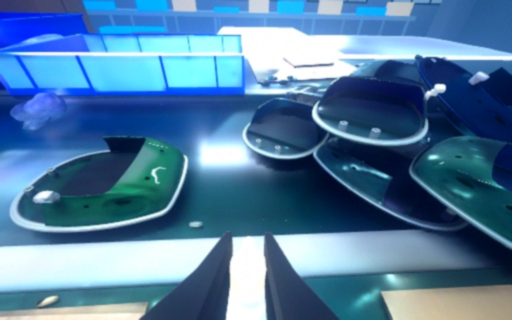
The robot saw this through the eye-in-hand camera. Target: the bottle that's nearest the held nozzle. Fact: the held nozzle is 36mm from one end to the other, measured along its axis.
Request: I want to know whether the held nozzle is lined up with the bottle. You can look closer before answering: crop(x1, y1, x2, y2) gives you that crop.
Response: crop(180, 190, 310, 320)
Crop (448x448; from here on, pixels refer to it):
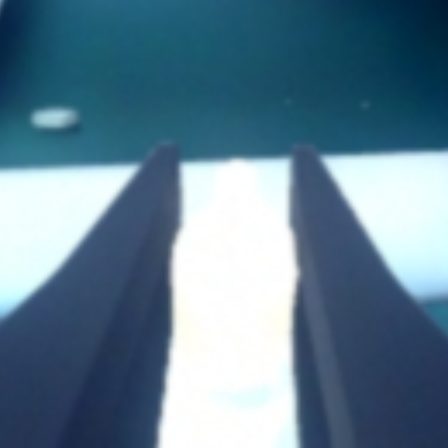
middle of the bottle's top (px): (247, 370)
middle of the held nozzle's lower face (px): (234, 322)
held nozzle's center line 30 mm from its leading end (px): (229, 200)
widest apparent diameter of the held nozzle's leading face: 129 px
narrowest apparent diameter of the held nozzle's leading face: 120 px
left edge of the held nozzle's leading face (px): (173, 324)
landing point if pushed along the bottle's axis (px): (234, 355)
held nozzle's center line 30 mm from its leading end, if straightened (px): (232, 214)

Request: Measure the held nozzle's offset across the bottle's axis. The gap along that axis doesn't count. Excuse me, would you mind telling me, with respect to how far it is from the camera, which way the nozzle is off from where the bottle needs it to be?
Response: Too far from the camera

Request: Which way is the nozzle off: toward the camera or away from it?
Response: Away from the camera, 2 mm.

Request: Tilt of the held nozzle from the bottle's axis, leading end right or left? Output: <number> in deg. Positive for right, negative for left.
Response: 0.7

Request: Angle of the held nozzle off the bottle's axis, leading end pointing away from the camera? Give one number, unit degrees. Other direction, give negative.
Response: -3.3
